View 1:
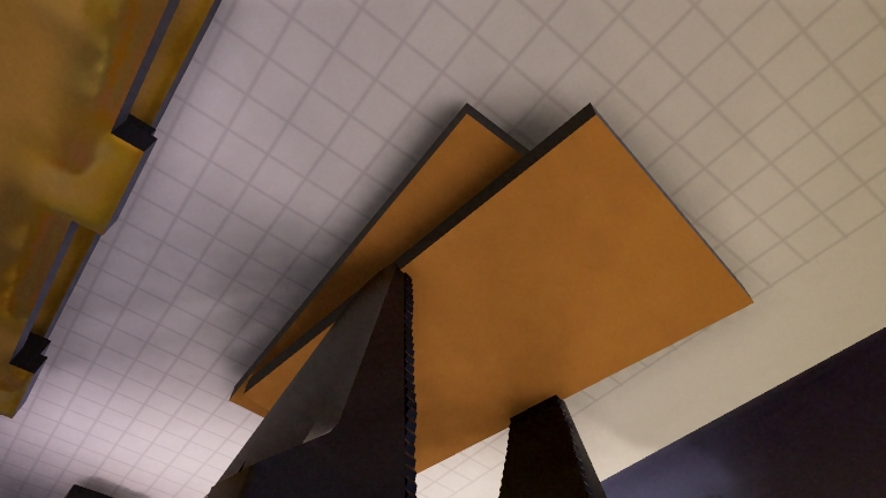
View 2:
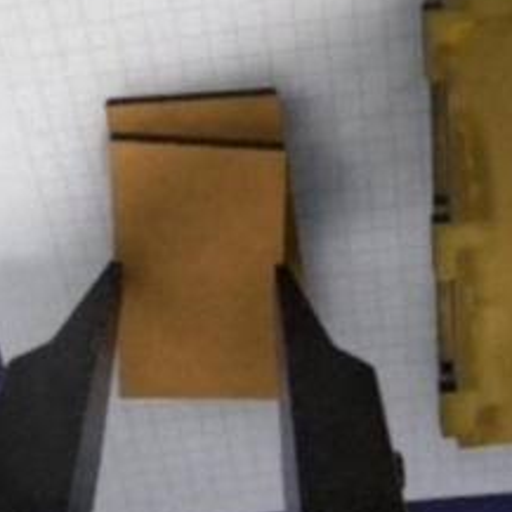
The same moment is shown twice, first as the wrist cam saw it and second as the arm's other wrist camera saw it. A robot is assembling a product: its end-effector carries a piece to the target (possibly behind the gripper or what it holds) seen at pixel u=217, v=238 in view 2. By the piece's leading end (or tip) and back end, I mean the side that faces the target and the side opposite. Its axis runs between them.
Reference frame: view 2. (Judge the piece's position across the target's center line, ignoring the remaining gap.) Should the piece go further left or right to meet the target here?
right
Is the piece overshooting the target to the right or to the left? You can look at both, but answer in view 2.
left
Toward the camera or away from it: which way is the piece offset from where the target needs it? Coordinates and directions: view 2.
Away
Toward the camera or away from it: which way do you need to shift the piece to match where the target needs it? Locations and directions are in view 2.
Toward
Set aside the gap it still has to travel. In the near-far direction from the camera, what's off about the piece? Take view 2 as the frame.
It's too far from the camera.
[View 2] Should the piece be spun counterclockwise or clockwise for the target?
Counterclockwise
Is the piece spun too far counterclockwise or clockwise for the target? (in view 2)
Clockwise
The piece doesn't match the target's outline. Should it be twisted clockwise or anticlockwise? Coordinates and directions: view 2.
anticlockwise
